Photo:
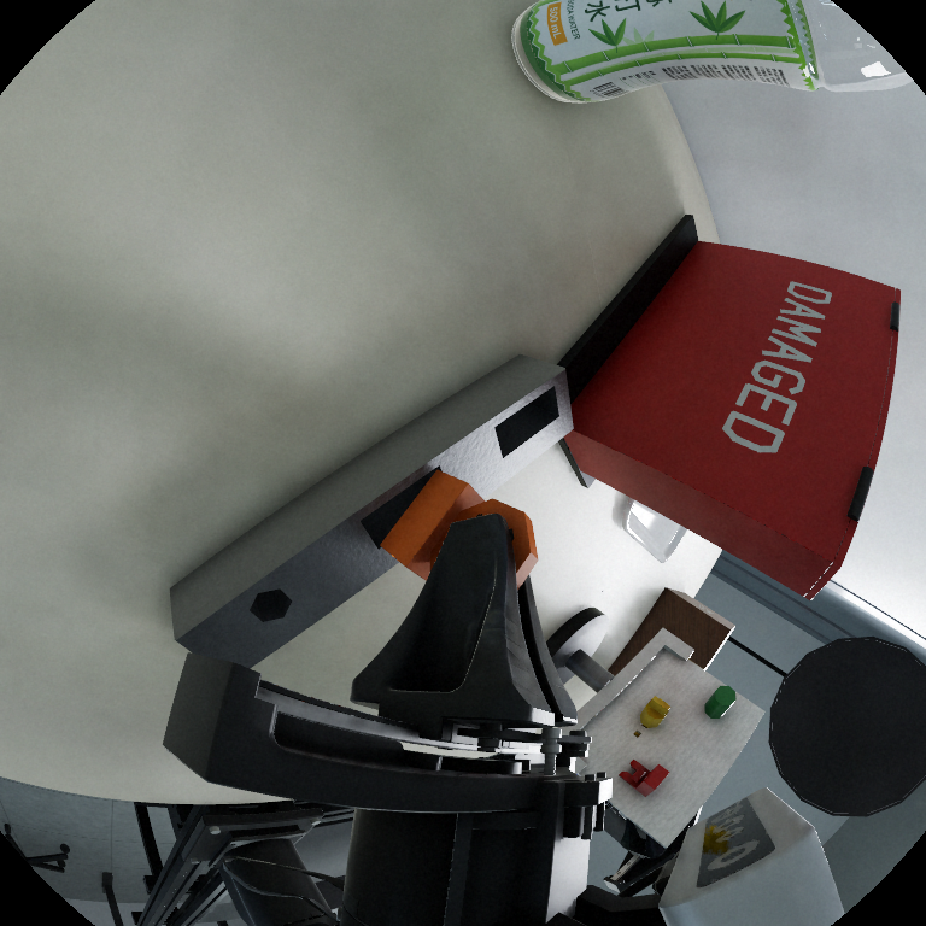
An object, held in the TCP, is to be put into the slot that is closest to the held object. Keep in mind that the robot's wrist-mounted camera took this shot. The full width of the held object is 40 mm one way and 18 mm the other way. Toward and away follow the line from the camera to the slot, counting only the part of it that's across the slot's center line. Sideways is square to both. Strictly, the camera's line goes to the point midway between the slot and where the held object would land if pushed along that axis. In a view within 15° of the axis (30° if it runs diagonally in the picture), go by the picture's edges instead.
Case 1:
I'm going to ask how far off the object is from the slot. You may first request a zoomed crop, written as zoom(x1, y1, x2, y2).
zoom(320, 410, 590, 680)
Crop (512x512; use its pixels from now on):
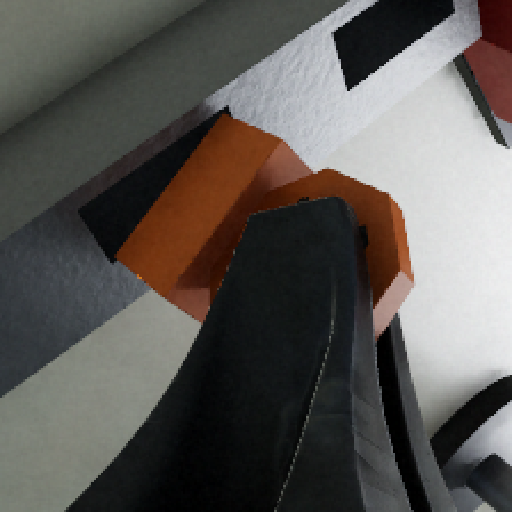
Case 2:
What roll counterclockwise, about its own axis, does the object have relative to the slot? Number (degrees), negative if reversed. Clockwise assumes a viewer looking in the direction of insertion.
16
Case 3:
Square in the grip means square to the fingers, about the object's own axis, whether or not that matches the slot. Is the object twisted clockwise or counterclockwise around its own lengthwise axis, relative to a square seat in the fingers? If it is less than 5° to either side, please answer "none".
none
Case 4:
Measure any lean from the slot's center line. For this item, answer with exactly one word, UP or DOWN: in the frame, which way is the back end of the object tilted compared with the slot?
UP
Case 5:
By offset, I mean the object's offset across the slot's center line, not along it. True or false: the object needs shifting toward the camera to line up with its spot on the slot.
True
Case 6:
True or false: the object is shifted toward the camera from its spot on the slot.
False
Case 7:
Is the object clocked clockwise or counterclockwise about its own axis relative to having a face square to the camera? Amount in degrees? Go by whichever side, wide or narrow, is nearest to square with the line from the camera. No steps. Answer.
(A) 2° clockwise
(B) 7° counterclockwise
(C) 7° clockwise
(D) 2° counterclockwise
C
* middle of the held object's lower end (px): (192,204)
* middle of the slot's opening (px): (168,186)
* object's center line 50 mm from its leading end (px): (345,296)
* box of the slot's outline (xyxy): [76, 104, 251, 264]
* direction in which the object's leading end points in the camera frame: [-0.62, -0.23, 0.75]
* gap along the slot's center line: 4.6 mm
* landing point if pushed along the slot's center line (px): (182,194)
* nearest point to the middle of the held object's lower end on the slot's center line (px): (178,195)
